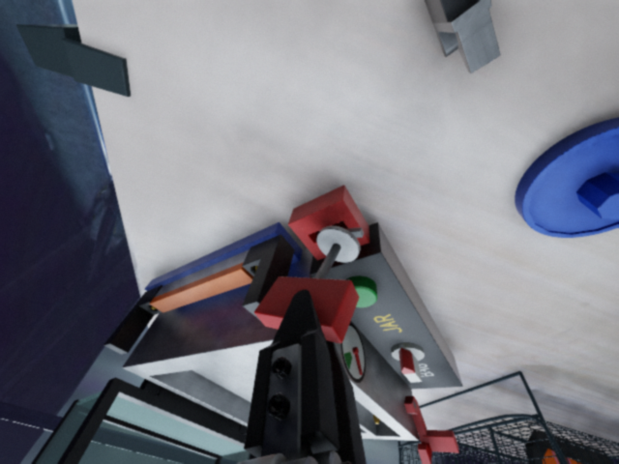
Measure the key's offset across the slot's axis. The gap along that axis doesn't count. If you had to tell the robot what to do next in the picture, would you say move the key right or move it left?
I'd say move it left.

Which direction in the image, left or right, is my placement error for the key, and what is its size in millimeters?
Right, 11.1 mm

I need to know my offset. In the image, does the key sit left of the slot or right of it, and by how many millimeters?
Right of it, 11.1 mm

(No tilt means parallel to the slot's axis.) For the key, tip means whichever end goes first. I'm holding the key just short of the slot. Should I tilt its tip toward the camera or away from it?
Away from the camera.

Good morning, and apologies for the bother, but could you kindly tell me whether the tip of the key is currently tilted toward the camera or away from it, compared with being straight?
Toward

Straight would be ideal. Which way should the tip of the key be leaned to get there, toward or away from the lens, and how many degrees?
Away from the lens, 3°

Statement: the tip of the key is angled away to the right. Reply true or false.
true

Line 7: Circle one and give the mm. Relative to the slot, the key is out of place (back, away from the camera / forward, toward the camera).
Forward, toward the camera, 10.2 mm

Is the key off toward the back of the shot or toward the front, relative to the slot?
Toward the front

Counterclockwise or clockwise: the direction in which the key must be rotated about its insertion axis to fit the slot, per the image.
counterclockwise

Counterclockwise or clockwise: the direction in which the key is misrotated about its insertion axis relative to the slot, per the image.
clockwise
